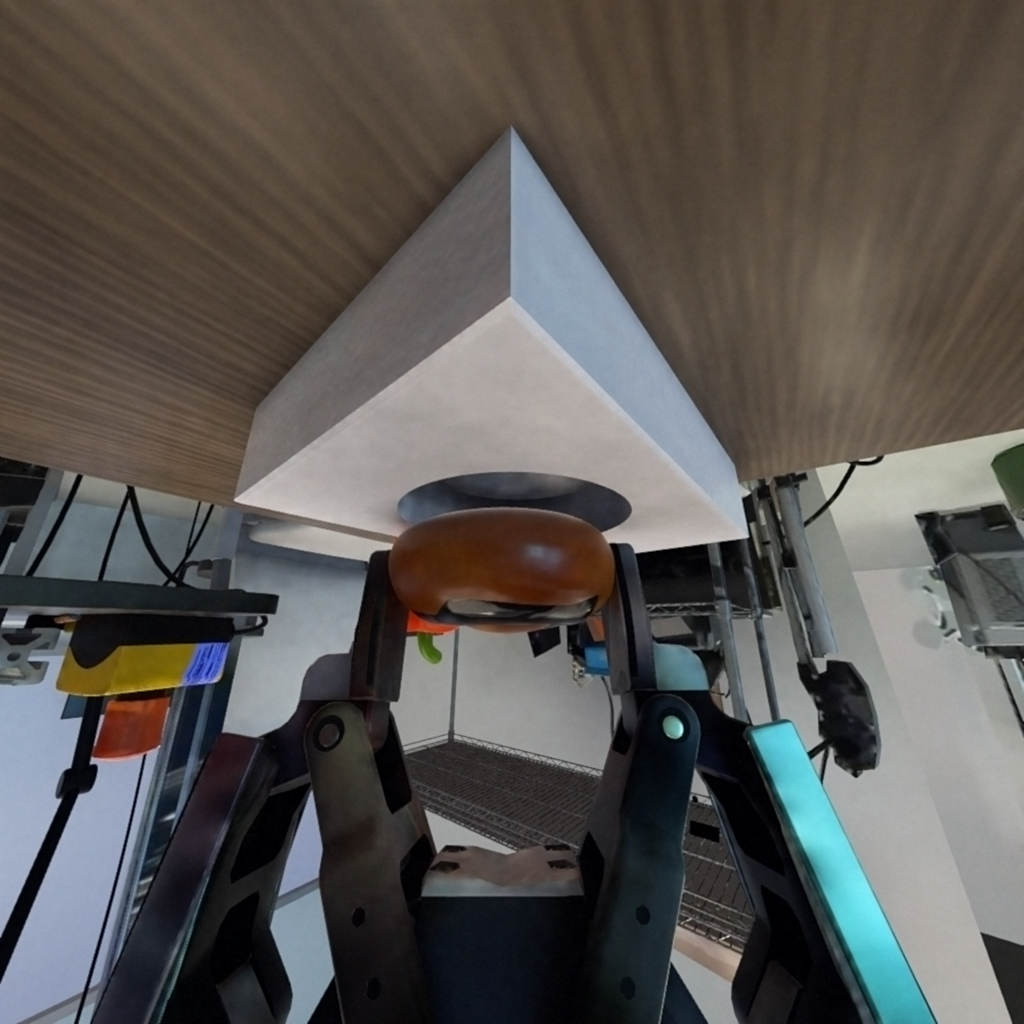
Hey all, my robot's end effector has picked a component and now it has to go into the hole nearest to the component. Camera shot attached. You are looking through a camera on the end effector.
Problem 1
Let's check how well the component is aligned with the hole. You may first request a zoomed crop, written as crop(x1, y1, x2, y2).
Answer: crop(310, 290, 710, 690)
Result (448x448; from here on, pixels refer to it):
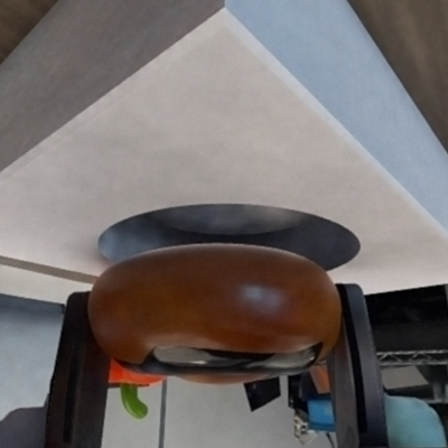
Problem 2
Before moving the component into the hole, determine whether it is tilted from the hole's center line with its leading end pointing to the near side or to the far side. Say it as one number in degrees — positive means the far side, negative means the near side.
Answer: -1
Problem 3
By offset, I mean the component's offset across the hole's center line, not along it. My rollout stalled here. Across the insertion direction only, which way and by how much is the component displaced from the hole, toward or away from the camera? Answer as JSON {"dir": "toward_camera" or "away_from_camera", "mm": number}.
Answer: {"dir": "away_from_camera", "mm": 5.5}
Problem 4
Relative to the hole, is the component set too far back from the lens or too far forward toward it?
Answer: Too far back from the lens, 5.5 mm.
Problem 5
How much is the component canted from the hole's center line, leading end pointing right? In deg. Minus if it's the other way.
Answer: -2
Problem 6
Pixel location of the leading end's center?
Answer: (214, 269)
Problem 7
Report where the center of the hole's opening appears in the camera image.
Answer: (228, 255)
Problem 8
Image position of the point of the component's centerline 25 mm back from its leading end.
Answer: (216, 366)
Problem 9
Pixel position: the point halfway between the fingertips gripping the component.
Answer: (215, 284)
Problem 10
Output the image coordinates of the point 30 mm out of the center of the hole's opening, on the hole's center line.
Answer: (228, 377)
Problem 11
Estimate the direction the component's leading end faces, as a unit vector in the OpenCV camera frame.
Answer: [-0.03, -0.96, 0.29]
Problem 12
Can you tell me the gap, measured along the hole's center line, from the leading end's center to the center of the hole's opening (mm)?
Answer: 2.2 mm
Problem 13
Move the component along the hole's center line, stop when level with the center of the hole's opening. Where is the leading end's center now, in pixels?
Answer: (214, 261)
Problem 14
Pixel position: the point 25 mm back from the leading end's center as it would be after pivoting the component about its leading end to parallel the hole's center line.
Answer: (213, 366)
